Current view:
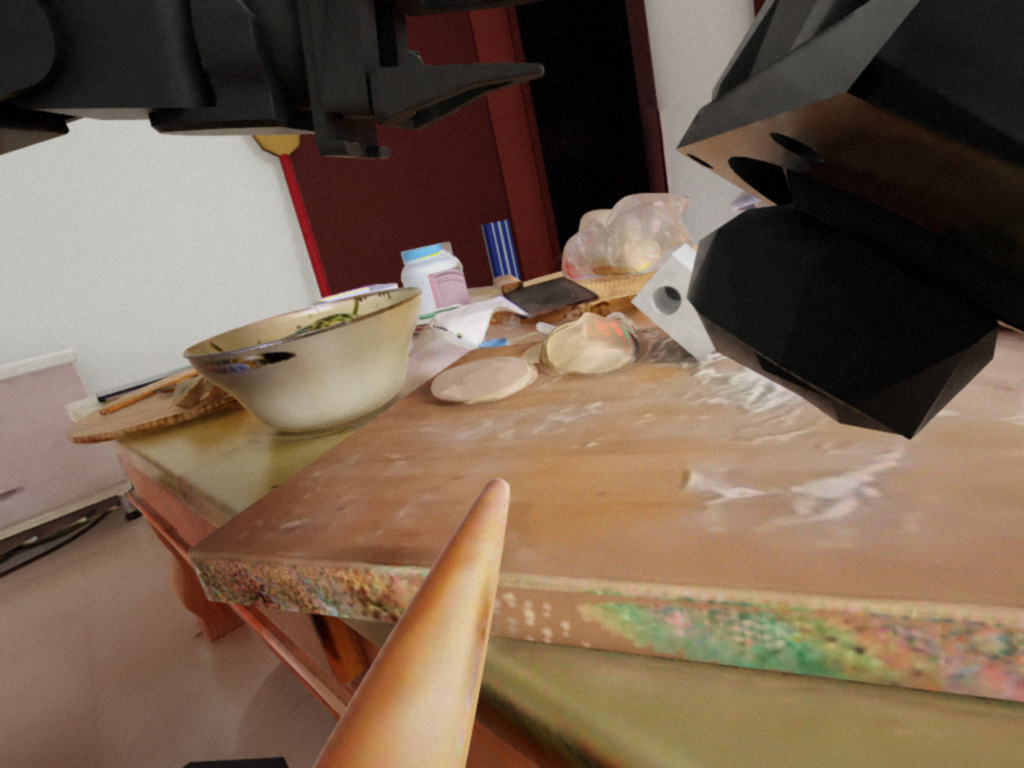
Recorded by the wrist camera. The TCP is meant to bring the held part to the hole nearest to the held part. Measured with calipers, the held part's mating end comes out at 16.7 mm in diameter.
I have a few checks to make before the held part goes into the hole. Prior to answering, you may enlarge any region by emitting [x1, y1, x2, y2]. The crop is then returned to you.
[300, 230, 800, 730]
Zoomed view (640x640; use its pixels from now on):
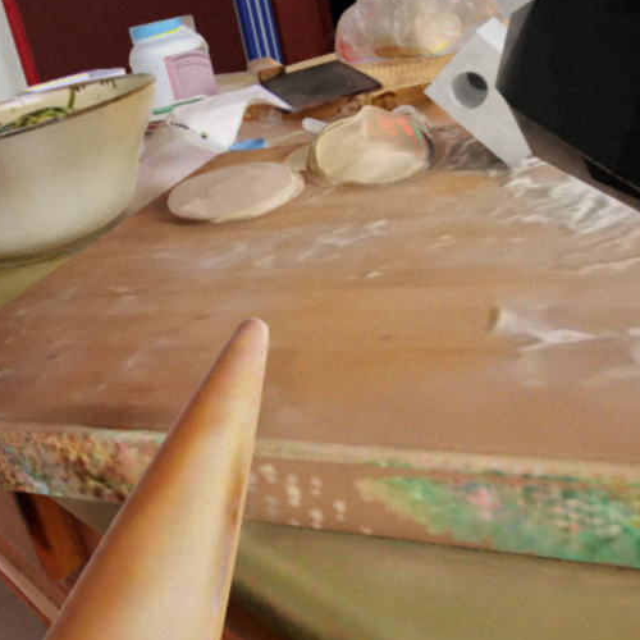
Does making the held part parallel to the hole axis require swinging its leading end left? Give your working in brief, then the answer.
Leading end at (256,323)
50 mm back along its center line: (167,560)
If it were straight, that would be at (95,500)
The difference has a component of 65.6 px right
At about 6.29 px/mm, that's 65.6 / 6.29 = 10.4 mm
Its back end leans asin(10.4 / 50) = 12° that way, so its leading end points left
Answer: no
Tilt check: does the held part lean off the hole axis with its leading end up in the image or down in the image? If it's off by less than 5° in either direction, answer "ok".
up
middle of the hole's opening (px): (468,90)
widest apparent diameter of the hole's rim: 39 px
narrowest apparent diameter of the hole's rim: 37 px
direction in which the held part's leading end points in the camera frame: [0.24, -0.52, 0.82]
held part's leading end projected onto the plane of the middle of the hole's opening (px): (468,91)
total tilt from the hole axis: 15°
